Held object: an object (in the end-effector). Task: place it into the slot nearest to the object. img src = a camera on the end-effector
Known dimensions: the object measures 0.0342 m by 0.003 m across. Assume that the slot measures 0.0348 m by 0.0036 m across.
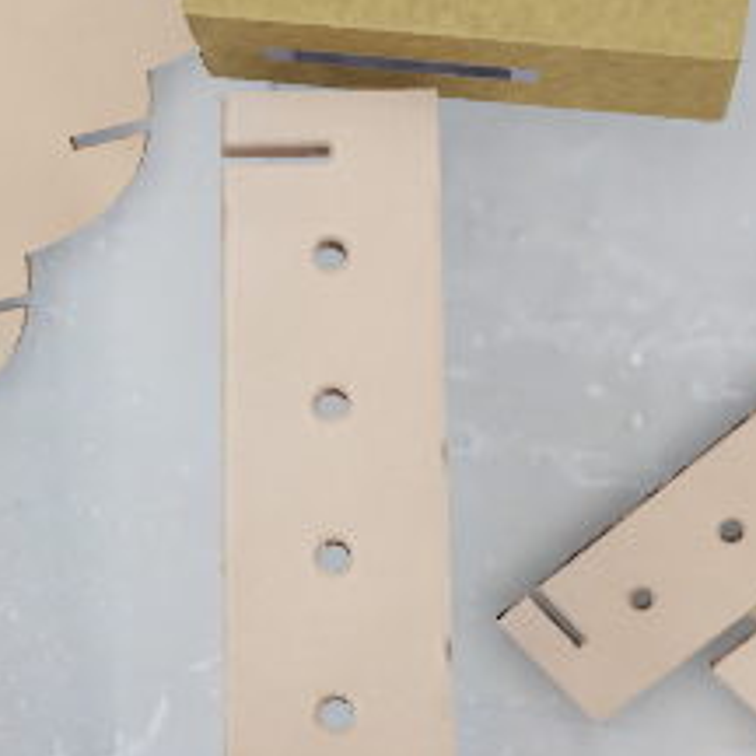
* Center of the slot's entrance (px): [400, 64]
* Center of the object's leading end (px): [328, 95]
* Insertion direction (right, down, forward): [0.14, -0.99, 0.06]
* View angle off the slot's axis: 64.0°
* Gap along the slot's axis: 4.7 mm
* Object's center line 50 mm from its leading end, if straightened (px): [283, 403]

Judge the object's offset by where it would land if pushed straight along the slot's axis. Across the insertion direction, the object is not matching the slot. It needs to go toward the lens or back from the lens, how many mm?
Toward the lens, 4.7 mm.

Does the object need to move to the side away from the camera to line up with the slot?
No

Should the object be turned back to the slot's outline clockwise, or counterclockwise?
counterclockwise

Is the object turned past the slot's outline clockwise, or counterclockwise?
clockwise

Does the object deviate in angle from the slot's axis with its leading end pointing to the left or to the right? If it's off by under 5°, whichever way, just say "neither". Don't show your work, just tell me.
Left

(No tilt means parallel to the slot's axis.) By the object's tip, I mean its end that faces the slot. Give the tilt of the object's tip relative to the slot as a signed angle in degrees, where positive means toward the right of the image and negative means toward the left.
-8.8°

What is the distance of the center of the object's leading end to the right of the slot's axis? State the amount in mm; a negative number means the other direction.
-10.4

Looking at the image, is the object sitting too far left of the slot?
Yes

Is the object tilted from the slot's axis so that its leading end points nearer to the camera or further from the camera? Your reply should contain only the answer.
Further

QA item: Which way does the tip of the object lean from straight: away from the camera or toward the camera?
The tip leans 5.5° away from the camera.
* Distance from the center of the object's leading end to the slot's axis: 11.4 mm
